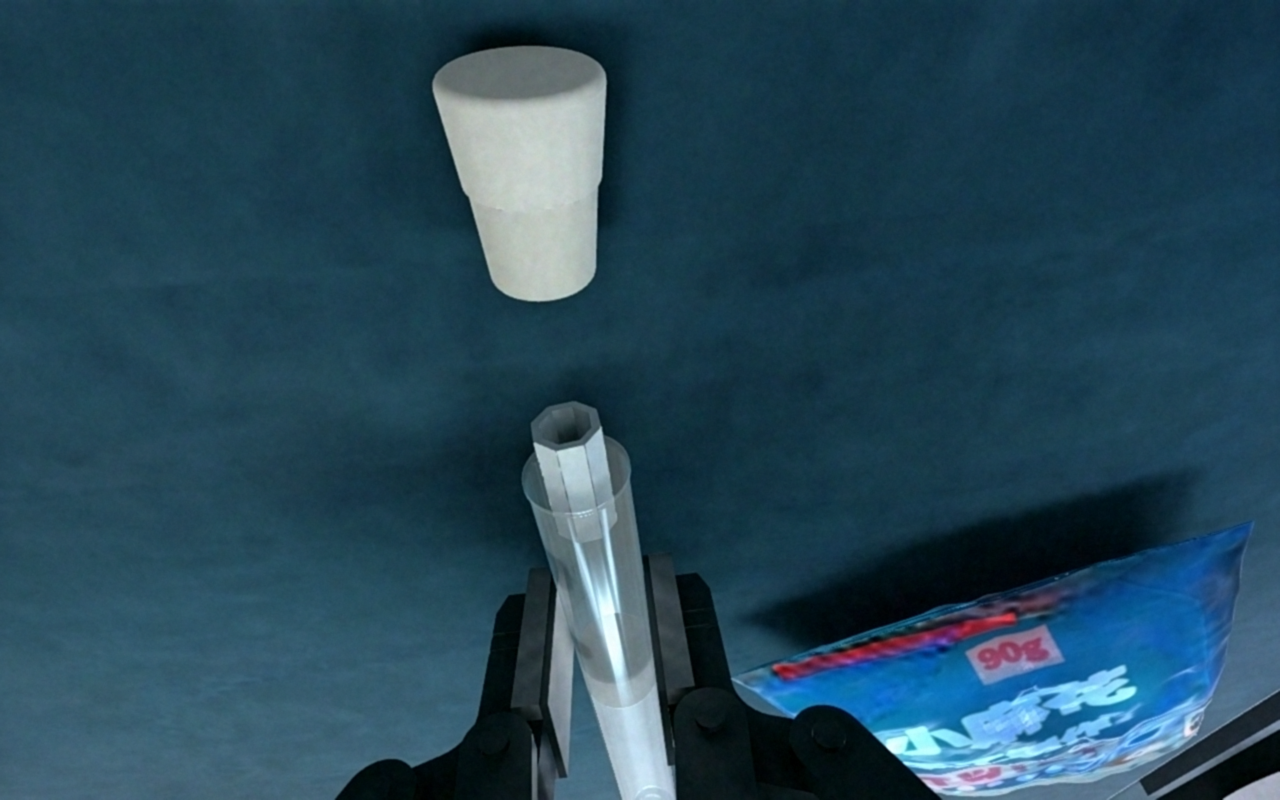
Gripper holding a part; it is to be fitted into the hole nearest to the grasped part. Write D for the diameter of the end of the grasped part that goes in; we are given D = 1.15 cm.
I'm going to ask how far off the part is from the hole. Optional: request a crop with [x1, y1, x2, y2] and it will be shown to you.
[240, 170, 700, 630]
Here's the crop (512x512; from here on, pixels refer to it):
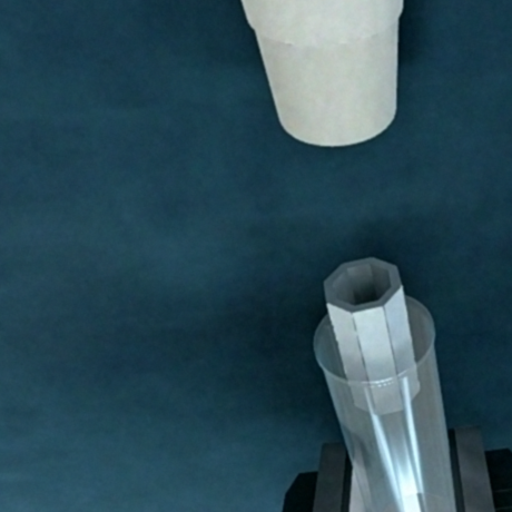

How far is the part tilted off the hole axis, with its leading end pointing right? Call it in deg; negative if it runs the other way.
-4

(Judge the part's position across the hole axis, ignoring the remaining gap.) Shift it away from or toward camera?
Away

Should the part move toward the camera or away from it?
away

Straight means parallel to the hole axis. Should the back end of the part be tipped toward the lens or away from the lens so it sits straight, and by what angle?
Away from the lens, 4°

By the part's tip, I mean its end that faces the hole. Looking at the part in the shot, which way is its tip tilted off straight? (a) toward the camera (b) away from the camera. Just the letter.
b

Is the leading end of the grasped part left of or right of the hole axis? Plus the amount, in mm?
0.5 mm right

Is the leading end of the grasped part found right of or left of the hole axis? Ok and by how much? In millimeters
0.5 mm right

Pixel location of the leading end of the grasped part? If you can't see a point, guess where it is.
(362, 283)

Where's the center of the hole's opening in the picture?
(338, 115)

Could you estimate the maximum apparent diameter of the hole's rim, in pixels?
101

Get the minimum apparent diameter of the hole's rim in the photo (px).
55

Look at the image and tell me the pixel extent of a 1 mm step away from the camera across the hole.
4.3

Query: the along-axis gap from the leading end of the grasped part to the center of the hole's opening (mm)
28.3

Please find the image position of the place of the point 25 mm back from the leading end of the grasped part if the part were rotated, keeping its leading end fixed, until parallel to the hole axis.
(374, 383)

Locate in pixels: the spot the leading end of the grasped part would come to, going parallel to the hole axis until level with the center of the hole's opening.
(343, 126)

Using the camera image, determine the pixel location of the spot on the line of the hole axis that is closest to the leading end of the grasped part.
(357, 272)
